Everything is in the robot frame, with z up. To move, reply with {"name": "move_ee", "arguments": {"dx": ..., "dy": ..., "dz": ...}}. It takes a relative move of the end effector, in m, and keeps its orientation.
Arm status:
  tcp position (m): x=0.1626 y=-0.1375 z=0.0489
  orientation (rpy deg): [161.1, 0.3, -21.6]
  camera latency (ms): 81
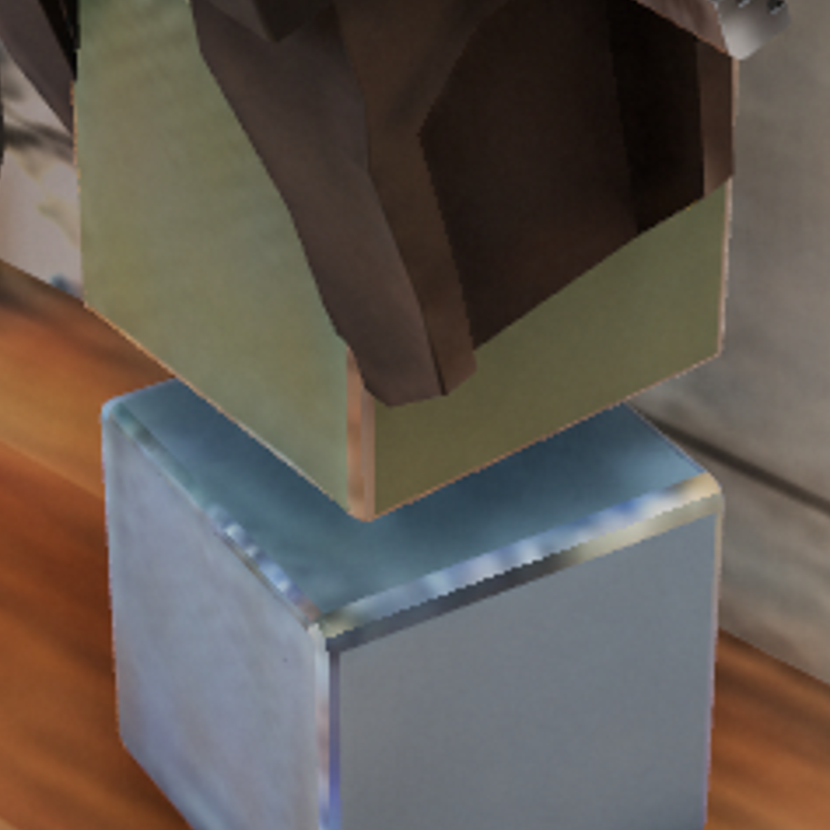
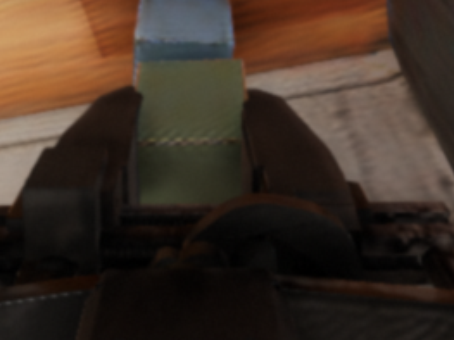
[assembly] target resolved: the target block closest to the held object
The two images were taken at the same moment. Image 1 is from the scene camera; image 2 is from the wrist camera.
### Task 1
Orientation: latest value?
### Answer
[161.1, 0.3, -21.6]
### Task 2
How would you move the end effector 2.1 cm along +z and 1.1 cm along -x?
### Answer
{"name": "move_ee", "arguments": {"dx": -0.0110, "dy": 0.0000, "dz": 0.0210}}
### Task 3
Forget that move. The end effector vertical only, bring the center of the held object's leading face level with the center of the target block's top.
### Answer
{"name": "move_ee", "arguments": {"dx": 0.0000, "dy": 0.0000, "dz": -0.0053}}
